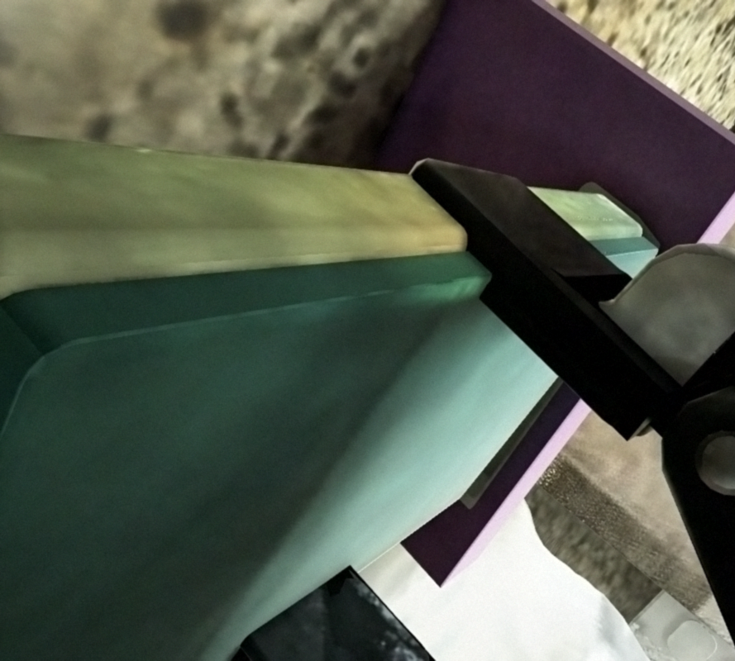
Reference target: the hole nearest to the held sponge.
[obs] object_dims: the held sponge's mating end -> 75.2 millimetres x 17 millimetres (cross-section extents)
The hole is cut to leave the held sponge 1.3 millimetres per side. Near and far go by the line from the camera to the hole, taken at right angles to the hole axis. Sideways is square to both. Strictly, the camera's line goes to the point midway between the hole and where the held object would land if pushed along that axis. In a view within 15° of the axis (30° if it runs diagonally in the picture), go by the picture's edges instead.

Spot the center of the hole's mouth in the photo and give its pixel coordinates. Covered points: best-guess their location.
(523, 360)
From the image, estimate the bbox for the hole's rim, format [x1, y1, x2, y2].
[421, 191, 654, 500]
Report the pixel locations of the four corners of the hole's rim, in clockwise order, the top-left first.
(581, 191), (654, 249), (474, 500), (421, 445)
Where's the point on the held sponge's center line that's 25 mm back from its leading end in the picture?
(468, 382)
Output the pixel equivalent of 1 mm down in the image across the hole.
4.4
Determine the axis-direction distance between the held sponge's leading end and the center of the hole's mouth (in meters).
0.0070
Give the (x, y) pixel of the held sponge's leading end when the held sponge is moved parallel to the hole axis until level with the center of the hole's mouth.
(541, 351)
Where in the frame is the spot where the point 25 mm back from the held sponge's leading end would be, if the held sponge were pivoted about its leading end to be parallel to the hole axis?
(456, 386)
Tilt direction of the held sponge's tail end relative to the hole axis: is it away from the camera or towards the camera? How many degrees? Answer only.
7° towards
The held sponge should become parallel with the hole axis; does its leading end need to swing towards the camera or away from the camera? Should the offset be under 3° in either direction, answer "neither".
Towards
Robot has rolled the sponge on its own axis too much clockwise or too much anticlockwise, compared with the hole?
clockwise
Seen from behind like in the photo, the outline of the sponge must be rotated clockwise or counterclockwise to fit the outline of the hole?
counterclockwise
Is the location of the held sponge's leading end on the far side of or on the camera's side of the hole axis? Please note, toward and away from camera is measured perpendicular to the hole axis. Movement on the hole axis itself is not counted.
Camera's side
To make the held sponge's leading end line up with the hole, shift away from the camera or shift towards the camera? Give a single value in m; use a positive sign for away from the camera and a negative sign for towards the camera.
+0.0054
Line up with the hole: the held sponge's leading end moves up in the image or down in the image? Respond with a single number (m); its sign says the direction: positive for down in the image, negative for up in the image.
+0.0003
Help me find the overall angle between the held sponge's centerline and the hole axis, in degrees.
7
